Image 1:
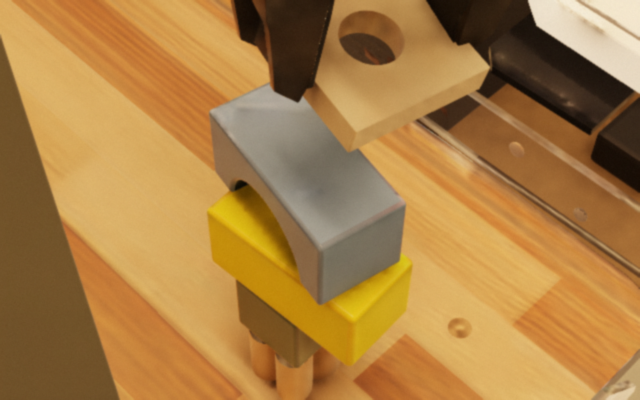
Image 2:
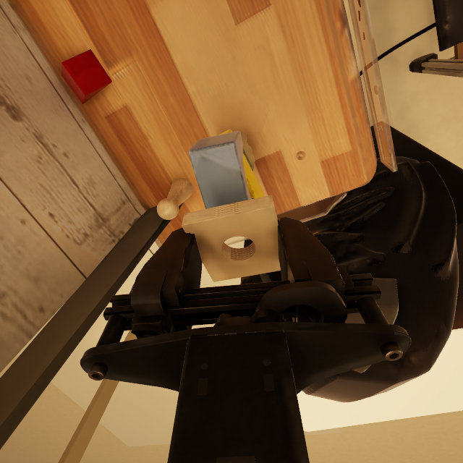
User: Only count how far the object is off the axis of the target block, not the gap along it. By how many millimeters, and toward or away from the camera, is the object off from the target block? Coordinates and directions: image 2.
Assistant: 2 mm away from the camera.
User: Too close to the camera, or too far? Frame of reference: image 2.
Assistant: Too far.
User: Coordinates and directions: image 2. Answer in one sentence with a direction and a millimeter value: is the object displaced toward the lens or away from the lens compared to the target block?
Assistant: It is displaced 2 mm away from the lens.
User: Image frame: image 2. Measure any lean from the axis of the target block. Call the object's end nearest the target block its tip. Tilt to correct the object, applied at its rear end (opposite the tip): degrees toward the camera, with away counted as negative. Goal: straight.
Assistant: 8°
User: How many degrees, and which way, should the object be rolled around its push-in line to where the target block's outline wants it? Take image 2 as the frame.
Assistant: 3° clockwise.
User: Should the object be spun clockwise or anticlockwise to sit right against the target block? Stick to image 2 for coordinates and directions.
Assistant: clockwise
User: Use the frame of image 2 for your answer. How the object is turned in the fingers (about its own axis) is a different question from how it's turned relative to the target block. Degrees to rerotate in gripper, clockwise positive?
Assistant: +10°
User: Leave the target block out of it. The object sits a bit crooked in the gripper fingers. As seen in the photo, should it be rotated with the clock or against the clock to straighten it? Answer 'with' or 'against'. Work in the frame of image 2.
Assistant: with
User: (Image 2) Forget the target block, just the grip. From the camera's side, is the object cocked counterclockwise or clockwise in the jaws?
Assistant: counterclockwise
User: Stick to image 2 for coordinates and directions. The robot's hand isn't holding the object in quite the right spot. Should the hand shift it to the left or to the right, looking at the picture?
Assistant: It should shift it to the left.
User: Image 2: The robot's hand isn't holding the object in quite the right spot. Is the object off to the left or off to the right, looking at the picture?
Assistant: It's off to the right.
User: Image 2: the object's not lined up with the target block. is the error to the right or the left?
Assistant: to the right
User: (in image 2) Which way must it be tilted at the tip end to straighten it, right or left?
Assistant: right
